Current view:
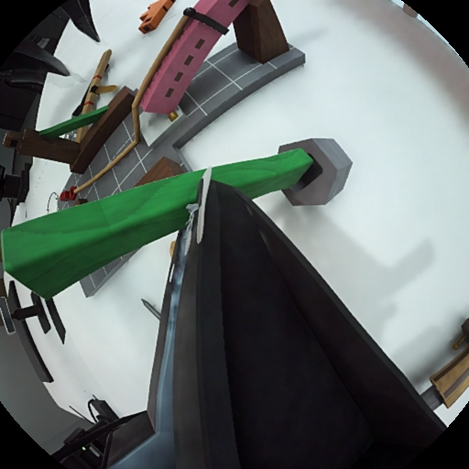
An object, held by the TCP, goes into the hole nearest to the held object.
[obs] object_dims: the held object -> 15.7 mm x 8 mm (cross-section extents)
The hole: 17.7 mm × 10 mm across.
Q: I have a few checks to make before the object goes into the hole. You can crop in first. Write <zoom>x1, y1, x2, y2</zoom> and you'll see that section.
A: <zoom>200, 70, 350, 220</zoom>
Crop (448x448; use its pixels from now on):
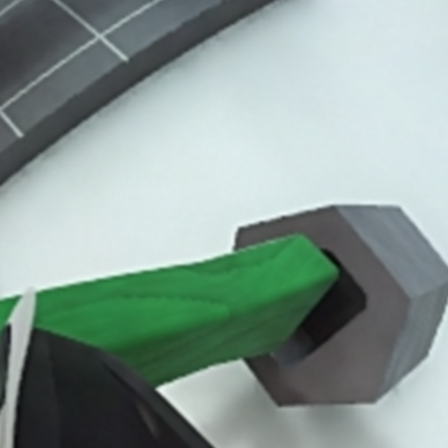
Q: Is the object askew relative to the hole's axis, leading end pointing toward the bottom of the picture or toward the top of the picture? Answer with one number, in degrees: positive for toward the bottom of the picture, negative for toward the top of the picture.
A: 1
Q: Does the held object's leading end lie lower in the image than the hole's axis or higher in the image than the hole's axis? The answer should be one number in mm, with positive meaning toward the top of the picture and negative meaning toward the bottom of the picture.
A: 3.0
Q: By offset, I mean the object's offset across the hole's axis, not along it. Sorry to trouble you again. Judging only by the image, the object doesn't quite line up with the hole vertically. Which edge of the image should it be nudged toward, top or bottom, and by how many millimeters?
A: Bottom, 3.0 mm
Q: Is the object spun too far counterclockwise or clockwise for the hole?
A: Counterclockwise
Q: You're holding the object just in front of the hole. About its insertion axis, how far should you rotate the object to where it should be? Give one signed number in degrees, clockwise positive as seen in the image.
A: +7°
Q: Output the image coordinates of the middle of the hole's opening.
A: (305, 311)
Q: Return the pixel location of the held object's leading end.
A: (288, 293)
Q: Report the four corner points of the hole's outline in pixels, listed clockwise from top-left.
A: (245, 321), (324, 243), (372, 302), (286, 374)
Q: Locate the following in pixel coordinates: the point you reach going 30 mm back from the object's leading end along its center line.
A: (136, 333)
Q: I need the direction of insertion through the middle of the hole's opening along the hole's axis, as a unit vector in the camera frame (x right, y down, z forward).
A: [0.68, -0.39, 0.62]
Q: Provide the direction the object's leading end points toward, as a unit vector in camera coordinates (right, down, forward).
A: [0.70, -0.37, 0.61]
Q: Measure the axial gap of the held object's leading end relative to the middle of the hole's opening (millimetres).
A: 5.1 mm
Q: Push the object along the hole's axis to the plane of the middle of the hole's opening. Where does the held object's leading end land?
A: (304, 288)
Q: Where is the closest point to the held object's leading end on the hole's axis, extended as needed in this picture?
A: (289, 317)
